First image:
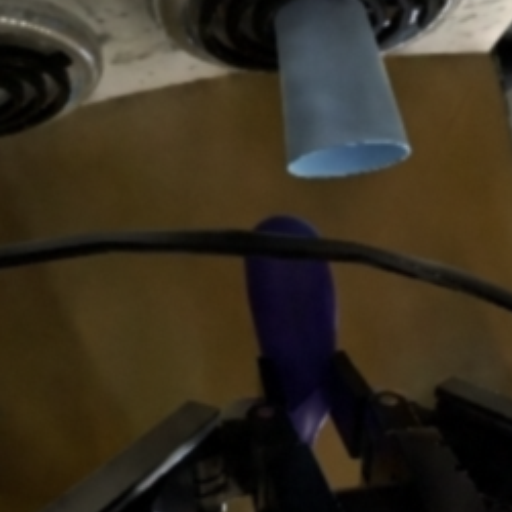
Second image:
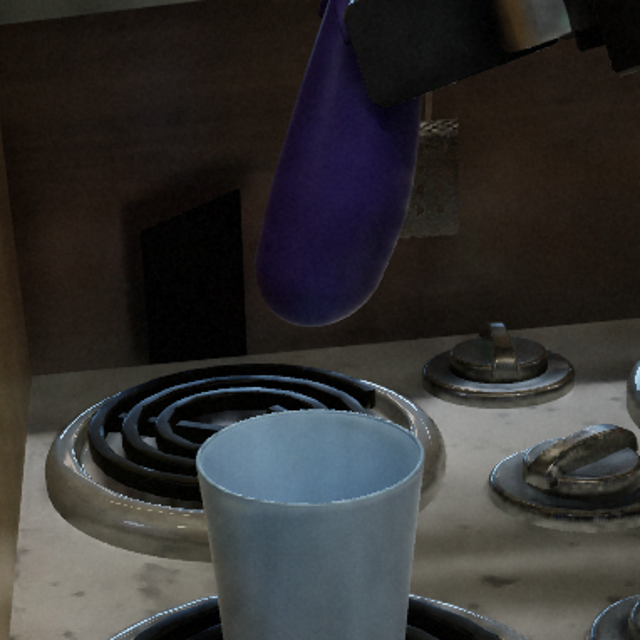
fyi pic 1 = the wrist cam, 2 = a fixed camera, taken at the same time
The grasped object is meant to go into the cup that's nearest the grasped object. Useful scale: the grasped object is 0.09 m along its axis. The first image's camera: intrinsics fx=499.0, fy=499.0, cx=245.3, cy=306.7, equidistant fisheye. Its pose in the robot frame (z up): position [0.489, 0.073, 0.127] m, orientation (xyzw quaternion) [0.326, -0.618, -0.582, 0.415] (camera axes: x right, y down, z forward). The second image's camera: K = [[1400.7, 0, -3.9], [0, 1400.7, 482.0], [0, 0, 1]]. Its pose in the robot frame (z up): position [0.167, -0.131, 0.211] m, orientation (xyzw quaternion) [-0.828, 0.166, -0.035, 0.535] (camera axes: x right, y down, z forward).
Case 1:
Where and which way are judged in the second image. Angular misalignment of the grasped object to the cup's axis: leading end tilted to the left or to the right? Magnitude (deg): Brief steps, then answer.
Leading end at x=300, y=322
50 mm back along its center line: x=353, y=103
If it were straight, that would be at x=294, y=101
The difference has a component of 59.3 px to the right
At about 4.82 px/mm, that's 59.3 / 4.82 = 12.3 mm
Its tail end leans asin(12.3 / 50) = 14° that way, so its leading end points to the left
Answer: left, 14°
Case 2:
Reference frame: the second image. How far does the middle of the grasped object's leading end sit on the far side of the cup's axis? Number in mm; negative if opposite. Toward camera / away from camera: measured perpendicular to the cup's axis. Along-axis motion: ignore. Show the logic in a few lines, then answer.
The second image: leading end at x=300, y=322, cup at x=308, y=454
The first image: leading end at x=277, y=217, cup at x=349, y=161
Let g be the gap along the axis, d the offset away from the second image's camera, and s the offset to the right in the second image
s ≈ -0.9 mm
In the second image it looks 30.2 mm out along the axis: 0.91 g + 0.42 d = 30.2
In the first image it looks -29.9 mm across the axis (right is positive): -0.96 d + 0.28 s = -29.9
Solving: g = 18.9 mm, d = 30.9 mm
Answer: 30.9
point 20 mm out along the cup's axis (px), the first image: x=357, y=211
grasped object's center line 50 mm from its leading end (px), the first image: x=298, y=349
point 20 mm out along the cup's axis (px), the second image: x=306, y=367
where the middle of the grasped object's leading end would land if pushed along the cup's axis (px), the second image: x=302, y=398
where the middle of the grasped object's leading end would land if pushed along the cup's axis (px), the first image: x=270, y=169
